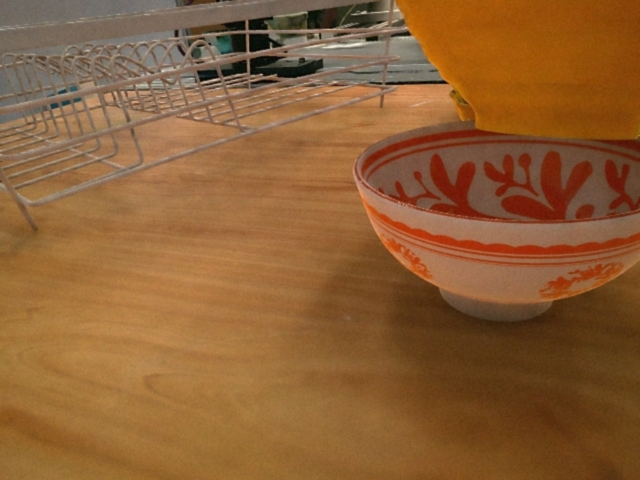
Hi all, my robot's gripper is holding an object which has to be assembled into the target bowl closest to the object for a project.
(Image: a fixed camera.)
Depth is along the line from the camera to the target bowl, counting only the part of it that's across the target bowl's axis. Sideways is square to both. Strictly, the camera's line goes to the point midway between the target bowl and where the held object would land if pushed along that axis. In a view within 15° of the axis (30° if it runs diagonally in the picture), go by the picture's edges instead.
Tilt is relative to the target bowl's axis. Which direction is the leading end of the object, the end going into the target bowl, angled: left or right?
left

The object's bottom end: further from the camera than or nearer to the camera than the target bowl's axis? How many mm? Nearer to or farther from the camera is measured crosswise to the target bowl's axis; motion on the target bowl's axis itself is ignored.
12.3 mm further

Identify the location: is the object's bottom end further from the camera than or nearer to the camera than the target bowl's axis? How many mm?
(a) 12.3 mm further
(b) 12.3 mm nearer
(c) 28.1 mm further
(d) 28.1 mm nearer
a

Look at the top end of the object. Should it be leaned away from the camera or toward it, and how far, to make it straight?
Toward the camera, 12.0 degrees

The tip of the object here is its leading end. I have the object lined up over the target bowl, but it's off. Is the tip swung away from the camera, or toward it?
Toward the camera.

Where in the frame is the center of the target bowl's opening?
(506, 157)

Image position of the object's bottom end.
(551, 132)

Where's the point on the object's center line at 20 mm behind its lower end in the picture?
(561, 76)

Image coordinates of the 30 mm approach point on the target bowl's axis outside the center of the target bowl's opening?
(514, 74)

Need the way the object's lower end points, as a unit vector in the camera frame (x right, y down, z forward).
[-0.04, 0.95, 0.30]

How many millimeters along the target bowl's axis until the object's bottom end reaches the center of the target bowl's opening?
6.7 mm

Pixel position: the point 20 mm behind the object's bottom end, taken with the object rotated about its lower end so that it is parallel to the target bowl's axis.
(559, 77)

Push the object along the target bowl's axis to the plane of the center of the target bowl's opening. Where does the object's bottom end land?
(549, 149)
